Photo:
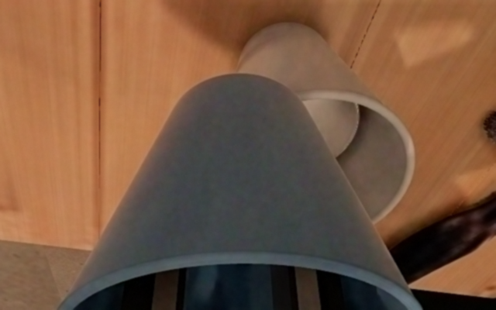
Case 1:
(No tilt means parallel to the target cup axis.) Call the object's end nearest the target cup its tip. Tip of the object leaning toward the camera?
Yes

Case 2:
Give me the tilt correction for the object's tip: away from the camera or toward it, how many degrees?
Away from the camera, 3°

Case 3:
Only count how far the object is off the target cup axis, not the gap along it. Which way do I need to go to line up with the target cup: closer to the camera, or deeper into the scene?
Deeper into the scene.

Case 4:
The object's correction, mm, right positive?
24.5 mm

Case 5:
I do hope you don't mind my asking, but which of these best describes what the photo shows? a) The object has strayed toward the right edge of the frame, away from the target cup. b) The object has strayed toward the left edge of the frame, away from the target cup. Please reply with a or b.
b

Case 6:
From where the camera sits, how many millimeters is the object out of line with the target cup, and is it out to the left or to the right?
24.5 mm, to the left
